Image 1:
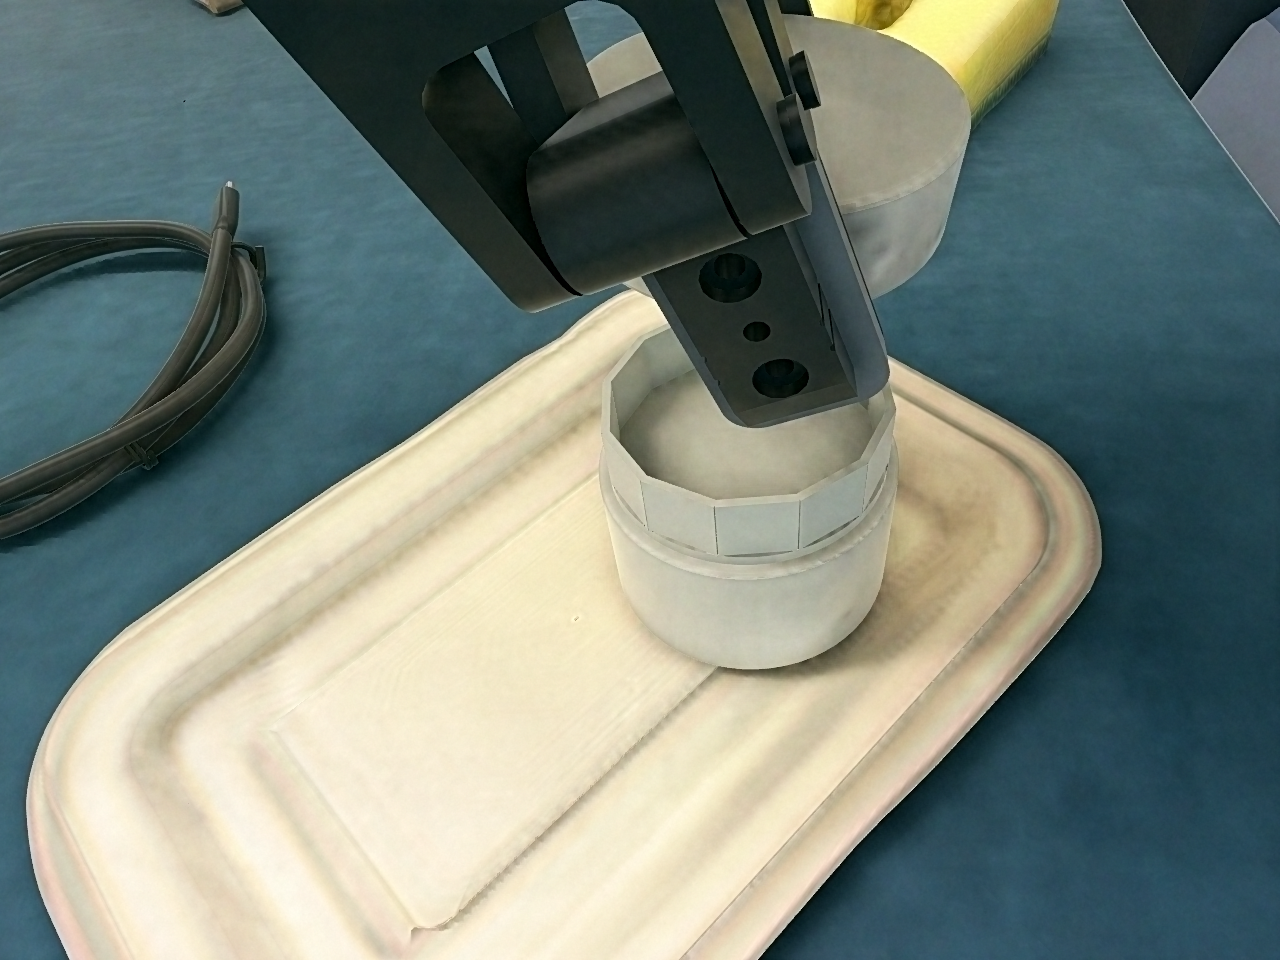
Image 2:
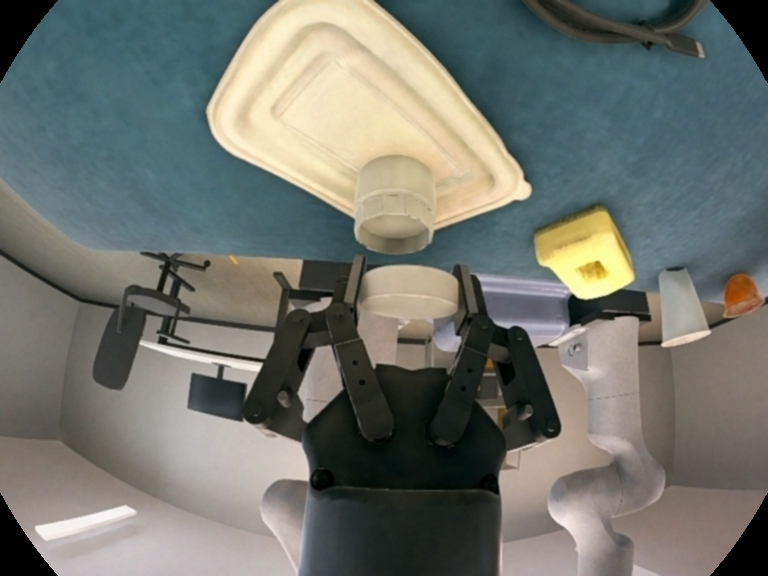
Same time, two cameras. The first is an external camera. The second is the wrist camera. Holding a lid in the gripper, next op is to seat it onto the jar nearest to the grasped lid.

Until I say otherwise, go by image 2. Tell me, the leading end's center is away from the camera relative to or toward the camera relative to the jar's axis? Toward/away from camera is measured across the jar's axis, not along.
away
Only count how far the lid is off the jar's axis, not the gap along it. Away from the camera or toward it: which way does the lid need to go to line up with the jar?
toward
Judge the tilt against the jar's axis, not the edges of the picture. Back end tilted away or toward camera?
away
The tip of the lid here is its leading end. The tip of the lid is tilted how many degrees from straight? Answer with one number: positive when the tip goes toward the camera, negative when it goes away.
+5°
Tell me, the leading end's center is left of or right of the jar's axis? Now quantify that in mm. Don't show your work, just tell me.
right, 10.7 mm
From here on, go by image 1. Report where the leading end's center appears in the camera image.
[754, 203]
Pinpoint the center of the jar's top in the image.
[743, 394]
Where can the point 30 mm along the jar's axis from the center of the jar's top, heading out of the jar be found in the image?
[738, 234]
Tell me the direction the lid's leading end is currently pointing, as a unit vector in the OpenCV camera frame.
[0.03, 0.65, 0.76]
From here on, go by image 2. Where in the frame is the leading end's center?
[410, 281]
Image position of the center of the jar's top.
[393, 236]
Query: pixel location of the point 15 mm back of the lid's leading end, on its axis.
[409, 307]
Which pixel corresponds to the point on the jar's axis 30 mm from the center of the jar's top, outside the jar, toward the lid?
[391, 282]
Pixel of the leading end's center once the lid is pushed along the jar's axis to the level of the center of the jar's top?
[411, 239]
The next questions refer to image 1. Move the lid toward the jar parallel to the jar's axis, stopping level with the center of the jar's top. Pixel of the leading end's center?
[757, 348]
